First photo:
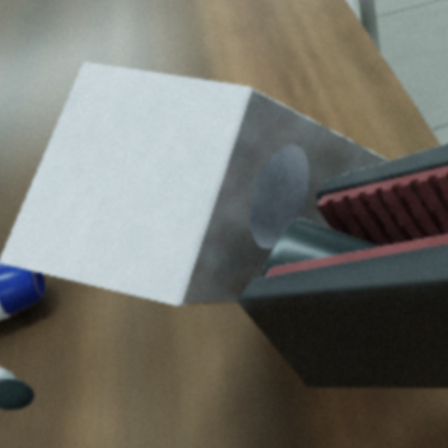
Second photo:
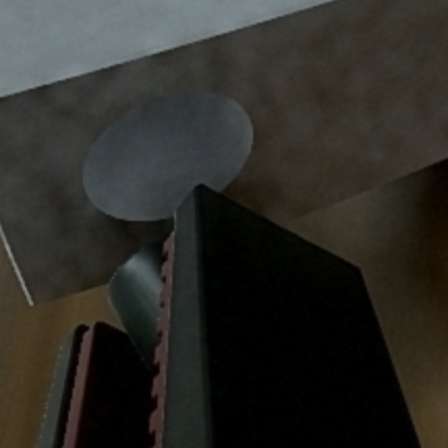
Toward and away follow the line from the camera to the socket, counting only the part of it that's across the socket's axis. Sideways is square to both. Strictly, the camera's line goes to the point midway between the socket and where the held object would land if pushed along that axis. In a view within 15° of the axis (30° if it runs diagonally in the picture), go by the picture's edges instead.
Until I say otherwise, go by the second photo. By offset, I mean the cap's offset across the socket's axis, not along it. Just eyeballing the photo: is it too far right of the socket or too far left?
It's too far left.
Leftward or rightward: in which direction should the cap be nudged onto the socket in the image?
Rightward
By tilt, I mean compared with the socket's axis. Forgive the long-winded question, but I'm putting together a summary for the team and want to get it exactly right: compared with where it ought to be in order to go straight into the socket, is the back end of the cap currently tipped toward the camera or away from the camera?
Away
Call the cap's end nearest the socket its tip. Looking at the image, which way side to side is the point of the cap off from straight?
Left
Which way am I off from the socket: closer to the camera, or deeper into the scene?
Deeper into the scene.
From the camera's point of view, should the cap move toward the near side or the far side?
Toward the near side.
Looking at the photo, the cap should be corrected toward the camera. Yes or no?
Yes
